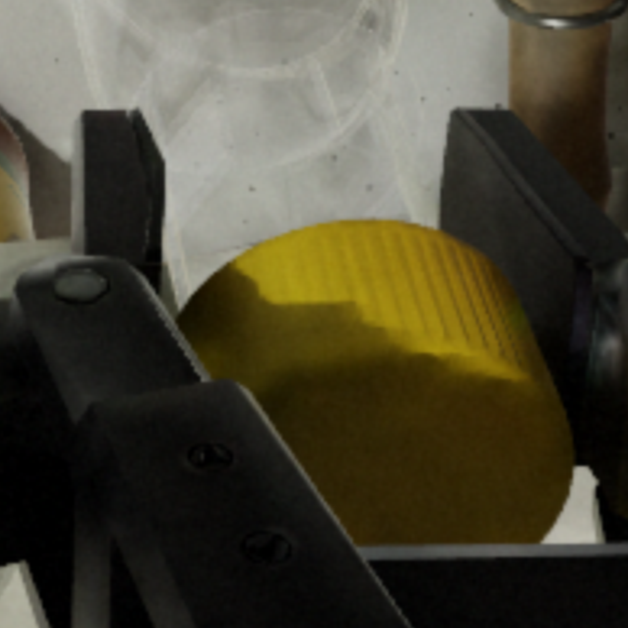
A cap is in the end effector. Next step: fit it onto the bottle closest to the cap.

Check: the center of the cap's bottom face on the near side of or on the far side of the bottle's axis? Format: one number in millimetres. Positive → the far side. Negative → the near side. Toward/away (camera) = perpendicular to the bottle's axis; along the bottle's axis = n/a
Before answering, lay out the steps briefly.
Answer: Leading end at (342, 359), bottle at (303, 248)
Gap along the axis ≈ 11.2 mm
Pushed straight on, it lands at (320, 278)
Its miss has a component of 33.1 px to the far side
Scale that way ≈ 7.38 px/mm
Offset = 33.1 / 7.38 = 4.5 mm
Answer: 4.5

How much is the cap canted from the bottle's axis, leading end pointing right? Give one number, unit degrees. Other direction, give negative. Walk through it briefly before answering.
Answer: Leading end at (342, 359)
10 mm back along its center line: (365, 440)
If it were straight, that would be at (365, 442)
The difference has a component of 0.1 px left
At about 11.24 px/mm, that's 0.1 / 11.24 = 0.0 mm
Its tail end leans asin(0.0 / 10) = 0° that way
Answer: 0

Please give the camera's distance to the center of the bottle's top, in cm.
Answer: 15.3 cm

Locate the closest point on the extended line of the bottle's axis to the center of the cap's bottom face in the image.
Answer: (325, 328)

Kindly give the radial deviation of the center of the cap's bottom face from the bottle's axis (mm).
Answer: 4.6
